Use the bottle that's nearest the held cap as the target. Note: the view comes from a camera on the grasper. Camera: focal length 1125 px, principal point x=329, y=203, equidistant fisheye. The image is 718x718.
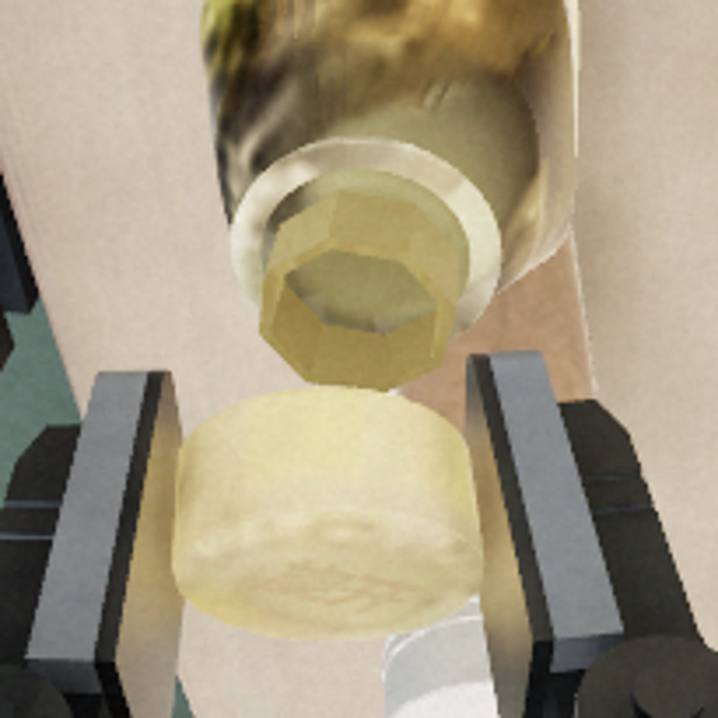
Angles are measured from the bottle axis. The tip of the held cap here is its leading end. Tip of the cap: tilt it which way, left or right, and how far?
10.3° to the right
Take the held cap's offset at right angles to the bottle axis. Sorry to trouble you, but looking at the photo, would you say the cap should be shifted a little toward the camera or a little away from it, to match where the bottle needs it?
away
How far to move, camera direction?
3.3 mm away from the camera.
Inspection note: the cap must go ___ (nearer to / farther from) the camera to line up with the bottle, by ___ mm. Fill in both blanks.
Farther from, 3.3 mm
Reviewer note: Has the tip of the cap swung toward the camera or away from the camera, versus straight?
The tip has swung 10.5° toward the camera.
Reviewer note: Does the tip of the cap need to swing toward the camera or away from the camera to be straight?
The tip needs to swing 10.5° away from the camera.
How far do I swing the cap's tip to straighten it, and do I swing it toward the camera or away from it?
10.5°, away from the camera
